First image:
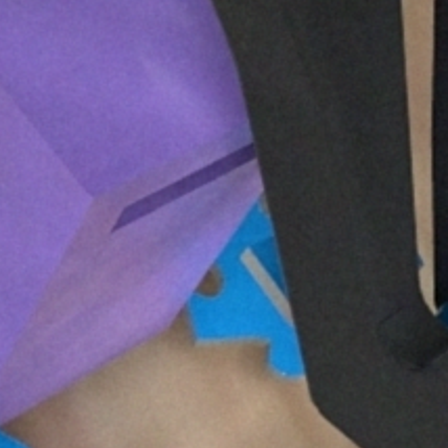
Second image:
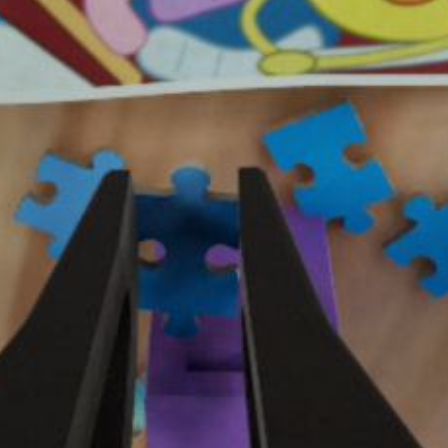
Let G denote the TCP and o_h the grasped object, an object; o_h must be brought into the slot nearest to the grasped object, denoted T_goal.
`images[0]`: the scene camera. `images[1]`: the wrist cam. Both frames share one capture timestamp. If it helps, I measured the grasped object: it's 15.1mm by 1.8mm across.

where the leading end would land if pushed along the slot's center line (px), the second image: (180, 344)
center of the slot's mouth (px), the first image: (195, 180)
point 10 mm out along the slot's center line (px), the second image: (247, 308)
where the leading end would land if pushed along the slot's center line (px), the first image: (260, 161)
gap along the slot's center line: 2.0 mm
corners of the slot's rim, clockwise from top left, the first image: (124, 207), (277, 129), (259, 156), (108, 234)
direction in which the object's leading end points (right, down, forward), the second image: [-0.04, 0.86, 0.51]
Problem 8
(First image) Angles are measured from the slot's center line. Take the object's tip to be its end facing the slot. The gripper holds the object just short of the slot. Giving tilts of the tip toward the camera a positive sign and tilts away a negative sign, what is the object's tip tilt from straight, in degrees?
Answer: -3°
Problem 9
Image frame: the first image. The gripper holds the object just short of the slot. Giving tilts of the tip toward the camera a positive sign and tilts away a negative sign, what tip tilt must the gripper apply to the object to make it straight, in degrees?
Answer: +3°
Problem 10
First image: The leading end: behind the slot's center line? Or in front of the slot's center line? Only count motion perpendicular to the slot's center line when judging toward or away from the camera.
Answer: behind
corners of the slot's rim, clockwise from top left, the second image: (185, 351), (306, 352), (308, 372), (184, 371)
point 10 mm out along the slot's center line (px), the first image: (272, 274)
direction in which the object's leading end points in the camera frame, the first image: [-0.59, -0.79, 0.17]
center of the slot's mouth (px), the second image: (246, 361)
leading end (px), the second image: (180, 334)
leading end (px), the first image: (274, 178)
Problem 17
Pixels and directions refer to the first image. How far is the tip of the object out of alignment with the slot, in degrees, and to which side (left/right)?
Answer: 3 degrees, right
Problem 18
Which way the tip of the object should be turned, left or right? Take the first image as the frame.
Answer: It should be turned to the left.
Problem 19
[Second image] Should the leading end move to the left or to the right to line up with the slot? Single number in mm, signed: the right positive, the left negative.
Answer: 9.4
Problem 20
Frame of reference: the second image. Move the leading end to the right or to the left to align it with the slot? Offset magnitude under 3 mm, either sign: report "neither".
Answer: right
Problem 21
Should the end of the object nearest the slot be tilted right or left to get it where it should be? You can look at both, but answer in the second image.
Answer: right
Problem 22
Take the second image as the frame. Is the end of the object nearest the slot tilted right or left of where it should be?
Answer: left
